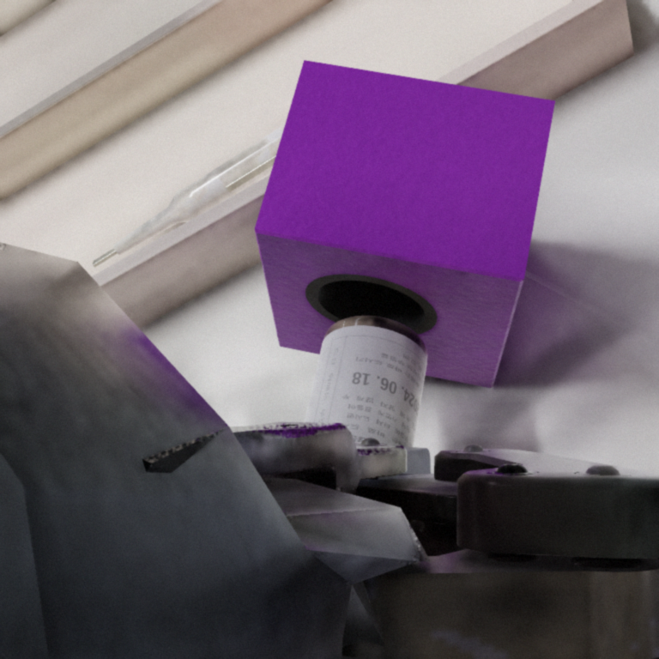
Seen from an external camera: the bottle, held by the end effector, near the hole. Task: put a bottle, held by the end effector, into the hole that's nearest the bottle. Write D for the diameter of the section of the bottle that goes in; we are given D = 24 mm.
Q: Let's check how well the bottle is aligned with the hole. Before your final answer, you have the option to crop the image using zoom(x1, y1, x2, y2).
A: zoom(260, 230, 530, 500)
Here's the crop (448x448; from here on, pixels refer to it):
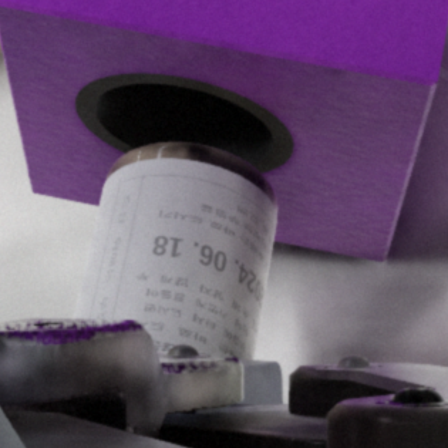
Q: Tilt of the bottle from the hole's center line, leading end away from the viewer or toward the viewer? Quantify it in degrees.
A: away, 10 deg
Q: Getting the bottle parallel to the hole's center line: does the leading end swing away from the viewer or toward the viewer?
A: toward
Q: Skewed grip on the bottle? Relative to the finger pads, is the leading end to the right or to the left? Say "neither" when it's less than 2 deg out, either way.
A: neither
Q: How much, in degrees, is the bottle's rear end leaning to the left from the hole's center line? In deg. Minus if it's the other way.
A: -1
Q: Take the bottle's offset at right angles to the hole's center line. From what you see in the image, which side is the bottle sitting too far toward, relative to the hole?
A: The right
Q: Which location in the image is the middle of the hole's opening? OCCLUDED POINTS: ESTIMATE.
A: [183, 127]
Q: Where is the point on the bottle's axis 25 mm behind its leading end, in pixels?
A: [161, 345]
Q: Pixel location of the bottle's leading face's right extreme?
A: [277, 203]
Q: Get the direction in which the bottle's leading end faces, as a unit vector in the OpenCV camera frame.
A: [0.19, -0.82, 0.53]
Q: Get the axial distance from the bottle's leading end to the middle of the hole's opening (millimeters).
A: 7.6 mm
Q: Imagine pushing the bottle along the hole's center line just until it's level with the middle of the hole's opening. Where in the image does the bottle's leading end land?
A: [205, 136]
